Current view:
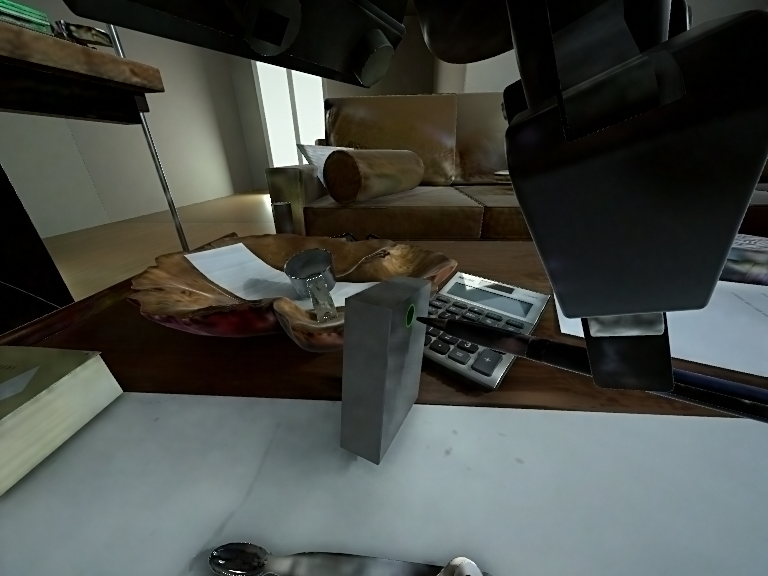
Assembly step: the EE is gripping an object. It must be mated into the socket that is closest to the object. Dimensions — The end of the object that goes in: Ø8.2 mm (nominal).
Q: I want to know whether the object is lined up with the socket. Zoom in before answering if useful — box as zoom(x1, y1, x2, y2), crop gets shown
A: zoom(400, 270, 500, 370)
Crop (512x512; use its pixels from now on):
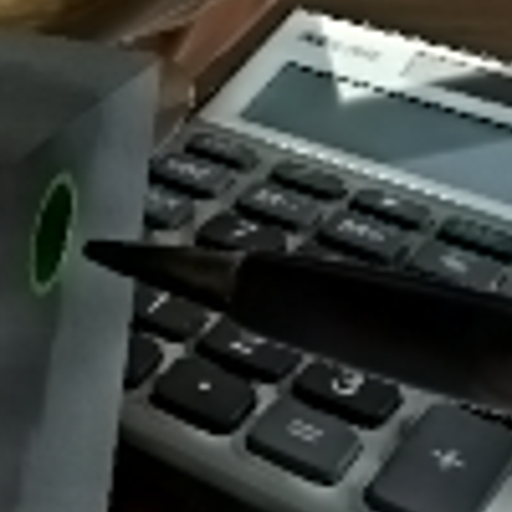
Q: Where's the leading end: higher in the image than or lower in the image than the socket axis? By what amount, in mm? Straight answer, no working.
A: 0.7 mm lower
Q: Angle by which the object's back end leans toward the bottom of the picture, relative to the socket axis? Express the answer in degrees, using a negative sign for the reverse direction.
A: 1
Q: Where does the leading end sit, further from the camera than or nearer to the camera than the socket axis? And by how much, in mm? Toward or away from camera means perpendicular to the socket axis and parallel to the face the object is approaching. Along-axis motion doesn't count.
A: 4.8 mm further
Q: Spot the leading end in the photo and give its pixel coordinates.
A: [83, 247]
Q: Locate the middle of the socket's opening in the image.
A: [53, 233]
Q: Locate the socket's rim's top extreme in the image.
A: [64, 182]
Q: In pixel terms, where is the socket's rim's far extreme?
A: [67, 236]
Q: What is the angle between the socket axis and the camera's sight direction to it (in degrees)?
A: 73
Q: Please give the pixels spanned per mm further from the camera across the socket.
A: 2.9
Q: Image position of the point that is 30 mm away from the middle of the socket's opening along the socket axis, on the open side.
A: [359, 303]
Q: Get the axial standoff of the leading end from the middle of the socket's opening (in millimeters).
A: 2.1
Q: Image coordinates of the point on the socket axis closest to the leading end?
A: [72, 237]
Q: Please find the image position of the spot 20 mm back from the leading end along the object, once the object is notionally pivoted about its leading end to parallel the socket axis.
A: [278, 293]
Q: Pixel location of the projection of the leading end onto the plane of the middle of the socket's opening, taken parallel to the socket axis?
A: [64, 243]
